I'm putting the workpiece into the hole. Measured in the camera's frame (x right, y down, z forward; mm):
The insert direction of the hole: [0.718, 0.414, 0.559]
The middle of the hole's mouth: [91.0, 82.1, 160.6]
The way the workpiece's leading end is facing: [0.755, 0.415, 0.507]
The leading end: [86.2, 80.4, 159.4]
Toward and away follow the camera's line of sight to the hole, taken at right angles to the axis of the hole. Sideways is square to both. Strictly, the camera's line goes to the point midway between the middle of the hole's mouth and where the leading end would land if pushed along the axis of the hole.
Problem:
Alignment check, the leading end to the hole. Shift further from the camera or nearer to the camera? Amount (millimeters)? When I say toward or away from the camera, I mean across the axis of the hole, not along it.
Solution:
Nearer, 2.1 mm
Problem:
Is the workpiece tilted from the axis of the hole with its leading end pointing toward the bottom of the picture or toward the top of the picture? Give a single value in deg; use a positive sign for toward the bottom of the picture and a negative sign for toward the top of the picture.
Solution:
0.3
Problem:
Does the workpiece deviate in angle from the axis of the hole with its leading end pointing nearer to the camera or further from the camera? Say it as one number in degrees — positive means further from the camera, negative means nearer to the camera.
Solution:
-3.7
